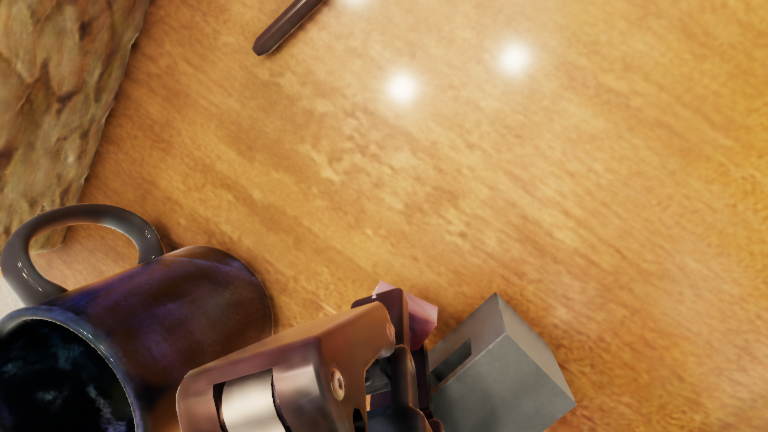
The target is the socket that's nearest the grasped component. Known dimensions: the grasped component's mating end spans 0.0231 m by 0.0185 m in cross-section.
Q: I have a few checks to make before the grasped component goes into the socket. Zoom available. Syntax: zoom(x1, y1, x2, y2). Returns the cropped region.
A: zoom(350, 282, 500, 432)
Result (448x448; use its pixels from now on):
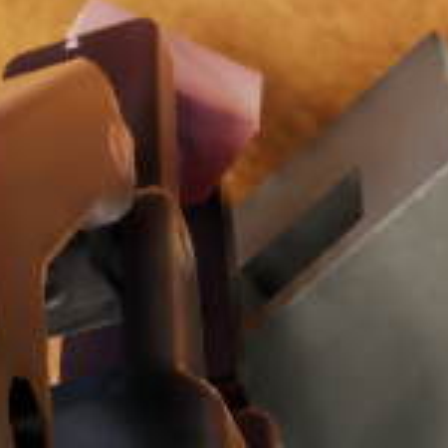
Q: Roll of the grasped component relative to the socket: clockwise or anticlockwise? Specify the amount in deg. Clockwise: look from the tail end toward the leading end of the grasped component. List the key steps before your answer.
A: Across its leading end, its midline runs from x=169, y=226 to x=260, y=99
Matched to the socket, that would run from x=169, y=227 to x=260, y=98
So it's rolled about 2° clockwise
So: Clockwise, 2°
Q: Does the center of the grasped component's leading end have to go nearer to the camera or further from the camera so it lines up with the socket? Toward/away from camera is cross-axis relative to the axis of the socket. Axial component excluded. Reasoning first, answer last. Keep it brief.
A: Leading end at x=214, y=163, socket at x=297, y=246
Gap along the axis ≈ 14.9 mm
Pushed straight in, it lands at x=290, y=242
Its miss has a component of 7.0 px further from the camera
Scale that way ≈ 2.07 px/mm
Offset = 7.0 / 2.07 = 3.4 mm
So: Nearer
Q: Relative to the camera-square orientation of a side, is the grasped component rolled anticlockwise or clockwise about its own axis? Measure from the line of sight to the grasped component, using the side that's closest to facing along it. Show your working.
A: Across its leading end, its midline runs from x=169, y=226 to x=260, y=99
Square to the camera, that would run from x=170, y=237 to x=257, y=91
So it's rolled about 23° clockwise
So: Clockwise
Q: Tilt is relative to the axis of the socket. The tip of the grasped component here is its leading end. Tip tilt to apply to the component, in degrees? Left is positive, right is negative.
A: +13°
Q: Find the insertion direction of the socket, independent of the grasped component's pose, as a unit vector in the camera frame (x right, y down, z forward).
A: [0.70, 0.71, -0.05]
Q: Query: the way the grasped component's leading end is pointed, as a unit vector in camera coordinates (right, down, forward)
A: [0.84, 0.54, -0.02]
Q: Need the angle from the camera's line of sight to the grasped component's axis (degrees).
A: 79°
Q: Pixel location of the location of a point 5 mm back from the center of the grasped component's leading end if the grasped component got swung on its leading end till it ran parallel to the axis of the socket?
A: x=189, y=137
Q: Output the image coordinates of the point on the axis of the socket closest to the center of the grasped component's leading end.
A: x=219, y=166
